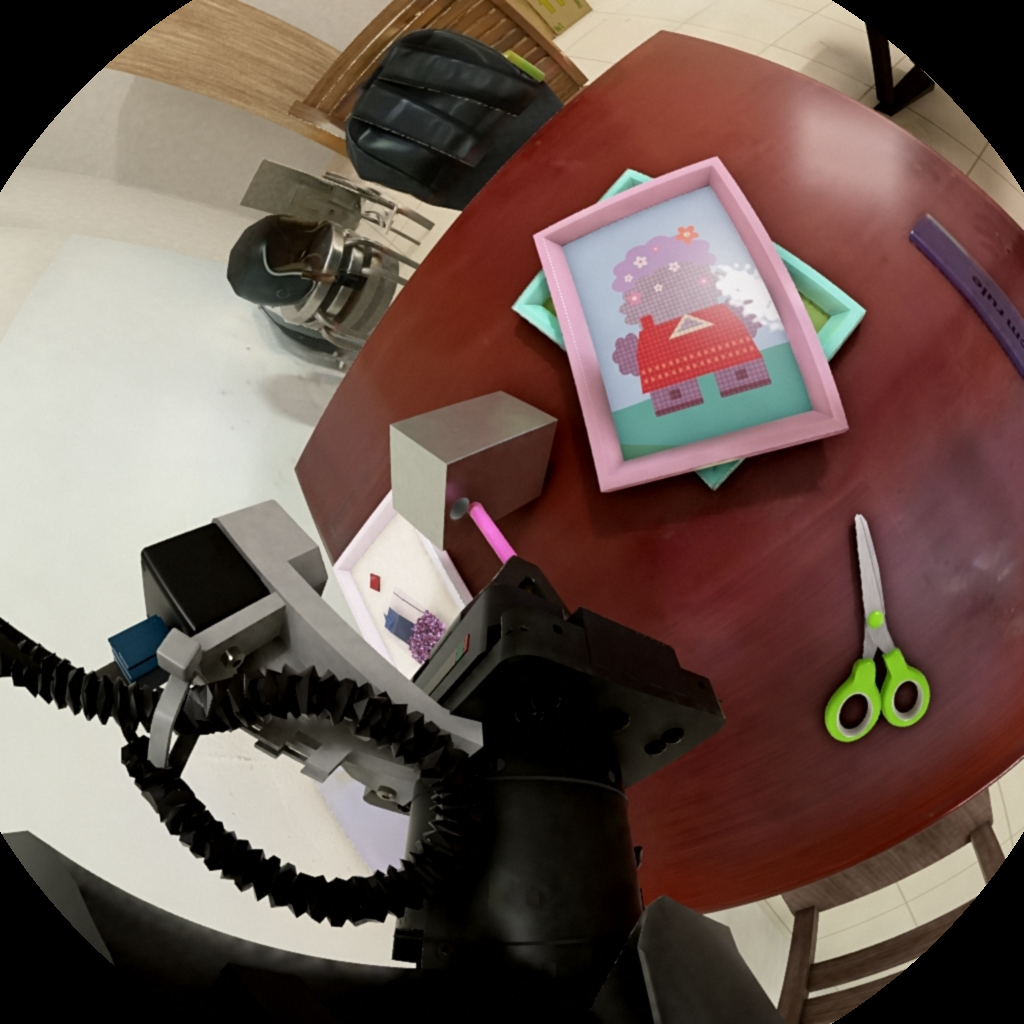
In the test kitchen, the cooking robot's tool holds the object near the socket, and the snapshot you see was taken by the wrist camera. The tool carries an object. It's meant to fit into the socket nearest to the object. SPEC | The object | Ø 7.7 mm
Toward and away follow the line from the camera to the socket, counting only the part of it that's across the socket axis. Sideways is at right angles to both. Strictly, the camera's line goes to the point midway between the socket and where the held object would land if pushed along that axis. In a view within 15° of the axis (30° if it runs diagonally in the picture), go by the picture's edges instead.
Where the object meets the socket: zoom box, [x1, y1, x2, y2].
[420, 450, 540, 570]
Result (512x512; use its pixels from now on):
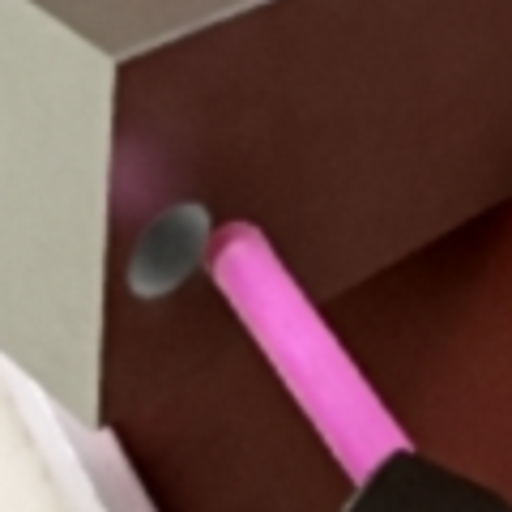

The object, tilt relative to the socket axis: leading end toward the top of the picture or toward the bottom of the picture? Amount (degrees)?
up, 15°

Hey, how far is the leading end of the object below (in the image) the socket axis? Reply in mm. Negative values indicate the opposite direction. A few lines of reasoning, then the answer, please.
Leading end at [226, 241], socket at [170, 251]
Gap along the axis ≈ 6.6 mm
Pushed straight in, it lands at [189, 213]
Its miss has a component of 41.6 px toward the top of the picture
Scale that way ≈ 8.23 px/mm
Offset = 41.6 / 8.23 = 5.1 mm
Answer: -5.1

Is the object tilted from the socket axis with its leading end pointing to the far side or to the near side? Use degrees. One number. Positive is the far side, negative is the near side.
6

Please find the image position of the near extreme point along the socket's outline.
[145, 232]

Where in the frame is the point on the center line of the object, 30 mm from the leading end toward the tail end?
[352, 420]

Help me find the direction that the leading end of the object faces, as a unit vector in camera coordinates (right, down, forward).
[-0.51, -0.66, 0.55]

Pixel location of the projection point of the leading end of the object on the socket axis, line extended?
[206, 278]

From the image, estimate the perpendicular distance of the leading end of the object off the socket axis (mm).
5.2 mm
